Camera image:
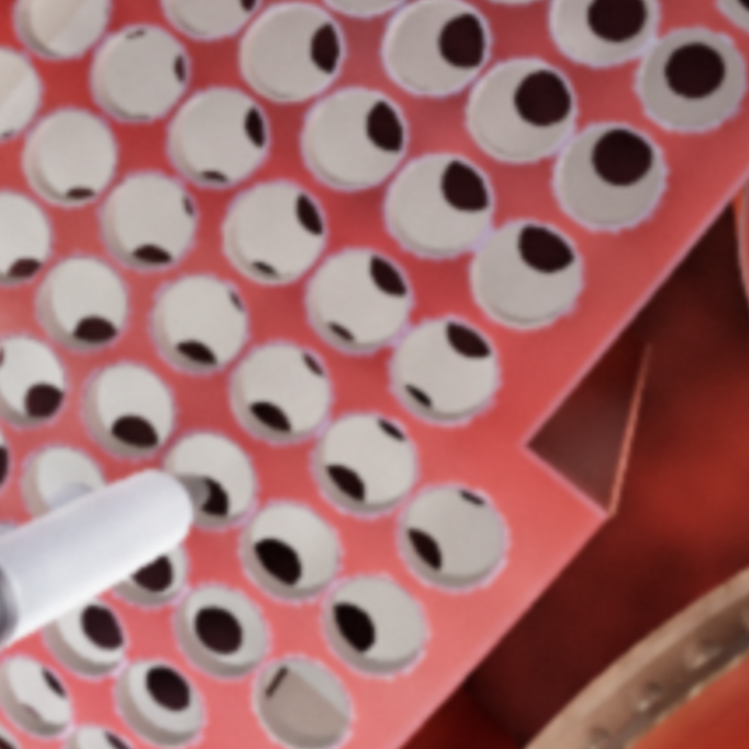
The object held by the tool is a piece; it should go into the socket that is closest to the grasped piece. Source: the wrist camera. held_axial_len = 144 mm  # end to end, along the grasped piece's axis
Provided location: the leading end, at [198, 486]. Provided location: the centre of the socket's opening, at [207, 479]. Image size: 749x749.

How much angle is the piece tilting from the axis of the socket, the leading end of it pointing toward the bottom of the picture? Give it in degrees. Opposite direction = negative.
2
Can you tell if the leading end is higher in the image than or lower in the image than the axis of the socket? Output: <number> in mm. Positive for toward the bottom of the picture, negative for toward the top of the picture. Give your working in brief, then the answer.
Leading end at [198, 486], socket at [207, 479]
Gap along the axis ≈ 4.4 mm
Pushed straight in, it lands at [207, 477]
Its miss has a component of 1.5 px toward the top of the picture
Scale that way ≈ 7.07 px/mm
Offset = 1.5 / 7.07 = 0.2 mm
=> -0.2
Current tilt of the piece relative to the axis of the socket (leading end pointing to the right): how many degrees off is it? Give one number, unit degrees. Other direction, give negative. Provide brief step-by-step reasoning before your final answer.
Leading end at [198, 486]
30 mm back along its center line: [96, 540]
If it were straight, that would be at [130, 556]
The difference has a component of 36.1 px to the left
At about 7.89 px/mm, that's 36.1 / 7.89 = 4.6 mm
Its tail end leans asin(4.6 / 30) = 9° that way, so its leading end points to the right
=> 9
